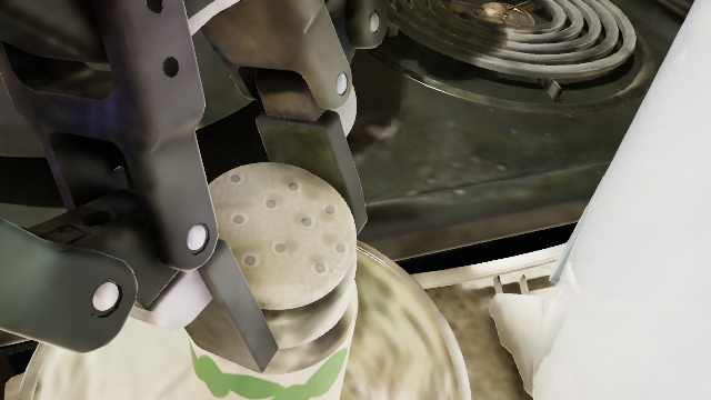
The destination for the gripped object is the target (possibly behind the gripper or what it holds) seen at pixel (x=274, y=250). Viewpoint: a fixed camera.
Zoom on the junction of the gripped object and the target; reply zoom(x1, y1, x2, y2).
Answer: zoom(130, 40, 490, 400)
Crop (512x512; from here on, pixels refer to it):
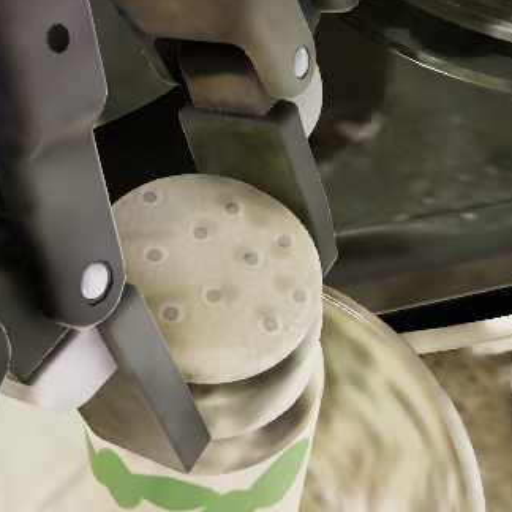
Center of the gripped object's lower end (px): (204, 279)
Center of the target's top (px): (206, 299)
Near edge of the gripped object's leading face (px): (199, 386)
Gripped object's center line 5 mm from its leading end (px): (208, 263)
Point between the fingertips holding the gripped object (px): (225, 344)
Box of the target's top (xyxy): [85, 219, 322, 398]
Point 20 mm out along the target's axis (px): (208, 215)
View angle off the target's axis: 41°
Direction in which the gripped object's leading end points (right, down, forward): [-0.24, 0.57, 0.78]
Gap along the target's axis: 4.9 mm
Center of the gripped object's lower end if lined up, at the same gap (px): (206, 281)
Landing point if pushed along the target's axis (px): (204, 298)

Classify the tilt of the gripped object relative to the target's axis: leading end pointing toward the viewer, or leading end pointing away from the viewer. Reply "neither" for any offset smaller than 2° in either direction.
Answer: Away

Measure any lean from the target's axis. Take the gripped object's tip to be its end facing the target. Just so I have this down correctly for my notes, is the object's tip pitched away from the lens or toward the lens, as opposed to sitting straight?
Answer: Away

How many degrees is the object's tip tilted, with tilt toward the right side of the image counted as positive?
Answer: -7°
